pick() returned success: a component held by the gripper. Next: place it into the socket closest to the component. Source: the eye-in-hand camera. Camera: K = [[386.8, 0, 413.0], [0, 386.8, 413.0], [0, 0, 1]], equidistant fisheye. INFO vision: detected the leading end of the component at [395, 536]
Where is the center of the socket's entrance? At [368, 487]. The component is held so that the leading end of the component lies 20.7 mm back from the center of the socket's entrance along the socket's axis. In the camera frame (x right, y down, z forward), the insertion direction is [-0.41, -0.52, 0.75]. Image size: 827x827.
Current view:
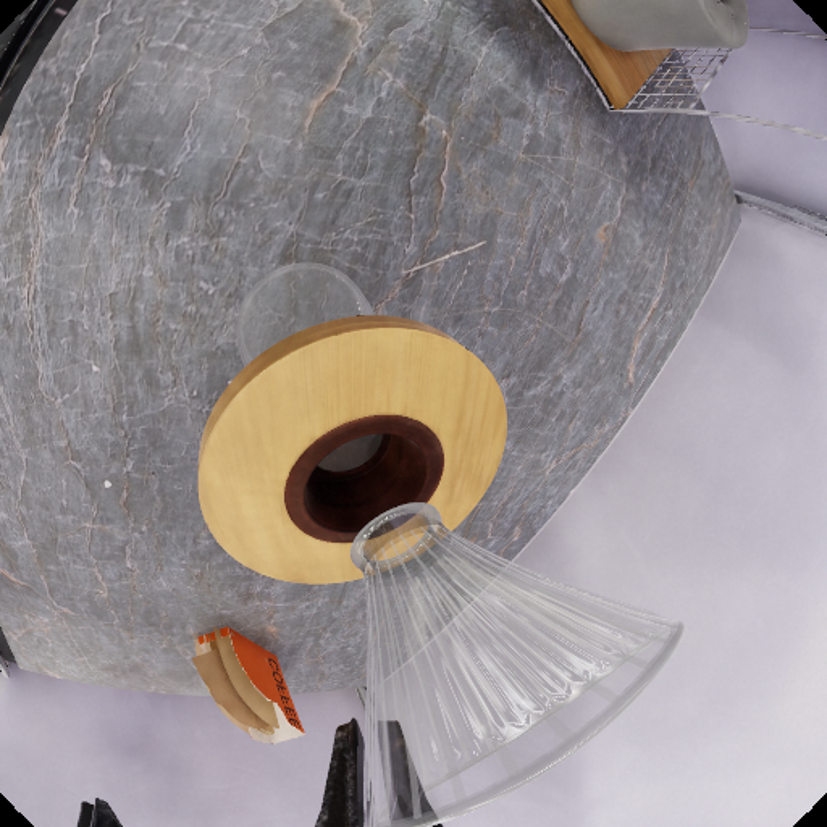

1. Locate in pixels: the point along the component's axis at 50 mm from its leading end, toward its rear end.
[476, 661]
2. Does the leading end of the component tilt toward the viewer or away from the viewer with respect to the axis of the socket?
Toward
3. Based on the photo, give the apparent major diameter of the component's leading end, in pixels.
99 px
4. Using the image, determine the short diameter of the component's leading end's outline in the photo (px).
50 px
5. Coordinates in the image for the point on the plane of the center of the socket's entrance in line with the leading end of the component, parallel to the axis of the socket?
[374, 495]
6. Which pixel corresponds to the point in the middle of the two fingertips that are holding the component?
[376, 745]
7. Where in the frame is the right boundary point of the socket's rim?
[425, 458]
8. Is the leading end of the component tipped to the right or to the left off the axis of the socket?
Left
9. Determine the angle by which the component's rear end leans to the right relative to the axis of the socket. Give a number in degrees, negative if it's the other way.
3.2
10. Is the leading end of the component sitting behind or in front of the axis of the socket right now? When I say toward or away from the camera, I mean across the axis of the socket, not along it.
Behind
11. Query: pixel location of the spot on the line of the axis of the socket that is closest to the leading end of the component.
[389, 528]
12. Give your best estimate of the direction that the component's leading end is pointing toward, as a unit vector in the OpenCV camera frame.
[-0.47, -0.55, 0.69]
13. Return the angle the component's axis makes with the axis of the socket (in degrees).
5.4°
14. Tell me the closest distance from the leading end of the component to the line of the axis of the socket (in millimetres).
5.2 mm
